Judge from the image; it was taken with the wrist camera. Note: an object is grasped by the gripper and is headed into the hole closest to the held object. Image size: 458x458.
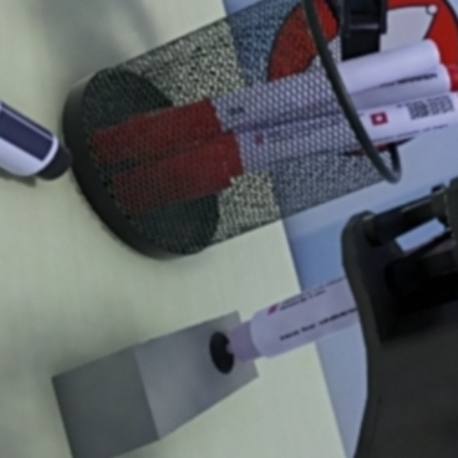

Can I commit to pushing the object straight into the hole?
No. Tilt the object's rear end 9° further from the camera, pivoting on its leading end. Move the object 2 mm nearer to the camera. Then guide it straight in.
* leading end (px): (228, 349)
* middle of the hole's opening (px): (222, 352)
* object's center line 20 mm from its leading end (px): (274, 330)
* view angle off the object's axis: 52°
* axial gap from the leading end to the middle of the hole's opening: 1 mm
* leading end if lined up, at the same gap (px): (225, 351)
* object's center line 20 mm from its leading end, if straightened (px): (279, 329)
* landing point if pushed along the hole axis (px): (224, 350)
